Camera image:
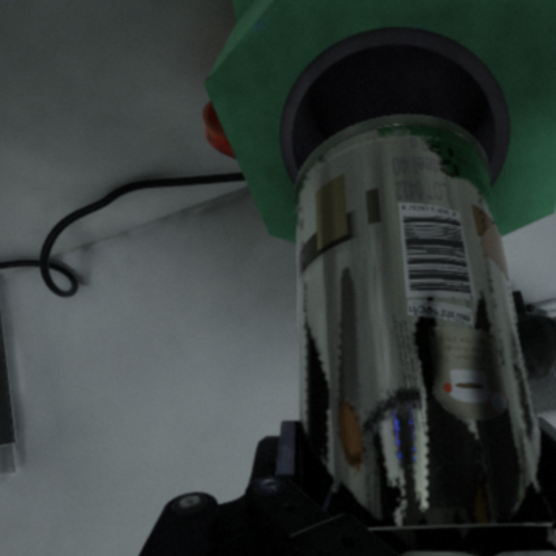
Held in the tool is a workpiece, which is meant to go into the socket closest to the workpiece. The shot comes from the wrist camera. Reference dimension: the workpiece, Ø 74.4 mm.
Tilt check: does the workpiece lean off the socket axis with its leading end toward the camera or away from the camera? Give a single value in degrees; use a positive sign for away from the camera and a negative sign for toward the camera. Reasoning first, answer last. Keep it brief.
If it were straight, the workpiece would be seen about 39° from end-on
It's seen about 50° from end-on
Its tail end leans 50 - 39 = 11° away from the camera, so its leading end points toward the camera
Answer: -11
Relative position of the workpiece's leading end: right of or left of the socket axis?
Right
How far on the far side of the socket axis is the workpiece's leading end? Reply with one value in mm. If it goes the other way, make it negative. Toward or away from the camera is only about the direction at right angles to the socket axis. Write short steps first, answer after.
Leading end at x=388, y=194, socket at x=389, y=153
Gap along the axis ≈ 14.7 mm
Pushed straight in, it lands at x=391, y=170
Its miss has a component of 16.7 px away from the camera
Scale that way ≈ 2.22 px/mm
Offset = 16.7 / 2.22 = 7.5 mm
Answer: 7.5
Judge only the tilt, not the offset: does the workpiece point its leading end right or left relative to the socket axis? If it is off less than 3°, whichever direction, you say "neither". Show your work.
Leading end at x=388, y=194
50 mm back along its center line: x=400, y=308
If it were straight, that would be at x=375, y=292
The difference has a component of 27.5 px right
At about 2.93 px/mm, that's 27.5 / 2.93 = 9.4 mm
Its tail end leans asin(9.4 / 50) = 11° that way, so its leading end points left
Answer: Left
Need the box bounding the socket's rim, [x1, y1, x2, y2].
[291, 45, 495, 229]
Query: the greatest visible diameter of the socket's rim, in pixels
204 px
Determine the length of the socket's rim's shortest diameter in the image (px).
184 px
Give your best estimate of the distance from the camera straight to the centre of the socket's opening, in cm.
20.3 cm
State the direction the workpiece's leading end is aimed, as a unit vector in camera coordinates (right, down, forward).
[-0.03, -0.93, 0.36]
